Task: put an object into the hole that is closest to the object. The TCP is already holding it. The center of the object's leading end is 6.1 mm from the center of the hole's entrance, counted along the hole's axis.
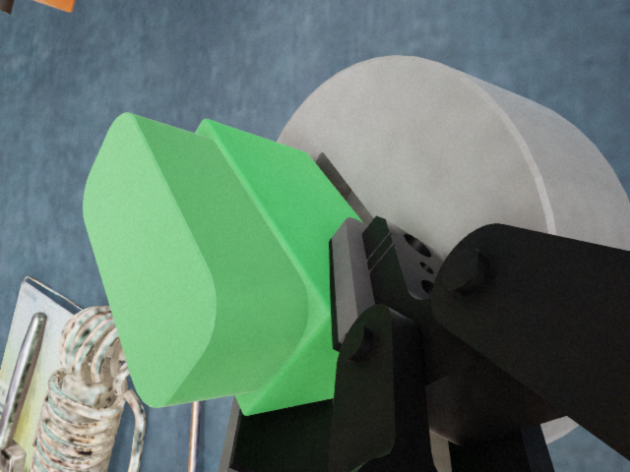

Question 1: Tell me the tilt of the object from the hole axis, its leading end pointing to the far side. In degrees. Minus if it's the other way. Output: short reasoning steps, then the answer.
If it were straight, the object would be seen about 51° from end-on
It's seen about 41° from end-on
Its back end leans 51 - 41 = 10° to the near side, so its leading end points to the far side
So: +10

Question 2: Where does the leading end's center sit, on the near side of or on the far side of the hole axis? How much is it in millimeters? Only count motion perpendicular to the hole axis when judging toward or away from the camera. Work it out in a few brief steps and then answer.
Leading end at [329, 262], hole at [346, 270]
Gap along the axis ≈ 6.1 mm
Pushed straight in, it lands at [346, 262]
Its miss has a component of 0.6 px to the near side
Scale that way ≈ 2.33 px/mm
Offset = 0.6 / 2.33 = 0.3 mm
So: near side, 0.3 mm

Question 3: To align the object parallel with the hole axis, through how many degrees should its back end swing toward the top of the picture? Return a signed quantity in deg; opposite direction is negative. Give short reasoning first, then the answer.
Leading end at [329, 262]
50 mm back along its center line: [163, 242]
If it were straight, that would be at [145, 262]
The difference has a component of 18.9 px toward the top of the picture
At about 4.9 px/mm, that's 18.9 / 4.9 = 3.9 mm
Its back end leans asin(3.9 / 50) = 4° that way, so its leading end points toward the bottom of the picture
So: -4

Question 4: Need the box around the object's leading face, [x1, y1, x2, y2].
[255, 151, 439, 395]

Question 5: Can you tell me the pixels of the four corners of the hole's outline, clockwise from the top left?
[321, 150], [456, 324], [374, 411], [276, 236]

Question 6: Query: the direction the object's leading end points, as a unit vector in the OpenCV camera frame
[0.68, 0.12, 0.72]

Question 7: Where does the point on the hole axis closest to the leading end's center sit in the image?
[329, 270]

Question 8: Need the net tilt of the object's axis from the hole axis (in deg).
11°
